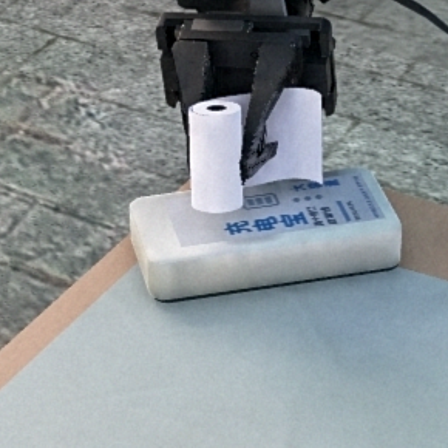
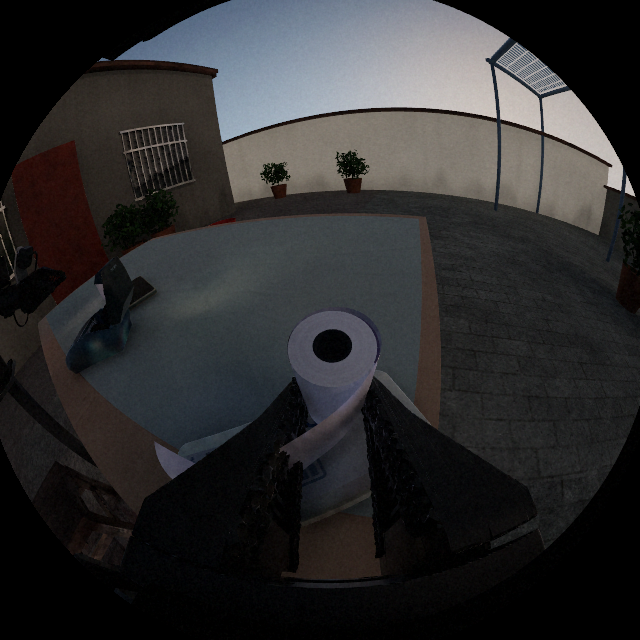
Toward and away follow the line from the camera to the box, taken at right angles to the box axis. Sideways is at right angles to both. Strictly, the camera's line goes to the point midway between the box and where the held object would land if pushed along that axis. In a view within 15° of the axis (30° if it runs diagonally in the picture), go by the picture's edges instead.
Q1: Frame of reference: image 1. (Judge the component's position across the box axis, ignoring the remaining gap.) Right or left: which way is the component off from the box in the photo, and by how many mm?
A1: Left, 5.3 mm

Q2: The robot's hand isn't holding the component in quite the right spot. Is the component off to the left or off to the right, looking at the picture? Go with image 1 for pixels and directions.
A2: It's off to the left.

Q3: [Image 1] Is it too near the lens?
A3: Yes

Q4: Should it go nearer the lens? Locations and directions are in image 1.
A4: No

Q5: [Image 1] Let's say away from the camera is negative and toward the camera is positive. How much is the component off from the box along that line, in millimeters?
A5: +2.2 mm

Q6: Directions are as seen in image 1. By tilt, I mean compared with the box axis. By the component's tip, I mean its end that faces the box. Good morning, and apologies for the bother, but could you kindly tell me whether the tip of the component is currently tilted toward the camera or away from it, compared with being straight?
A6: Toward
